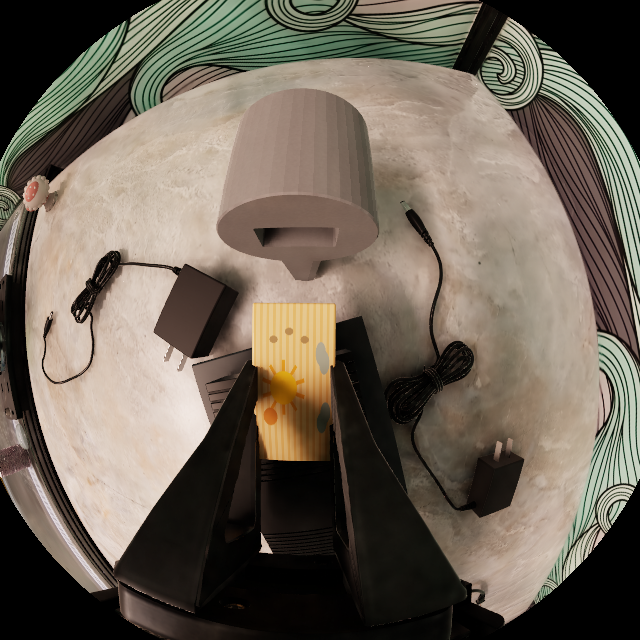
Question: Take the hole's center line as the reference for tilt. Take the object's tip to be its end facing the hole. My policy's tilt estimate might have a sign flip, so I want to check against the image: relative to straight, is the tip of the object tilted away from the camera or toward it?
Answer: The tip is tilted toward the camera.
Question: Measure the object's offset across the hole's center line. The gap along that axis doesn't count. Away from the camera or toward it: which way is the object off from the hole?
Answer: away
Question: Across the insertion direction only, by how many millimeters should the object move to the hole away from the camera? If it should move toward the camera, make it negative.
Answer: -4.6 mm
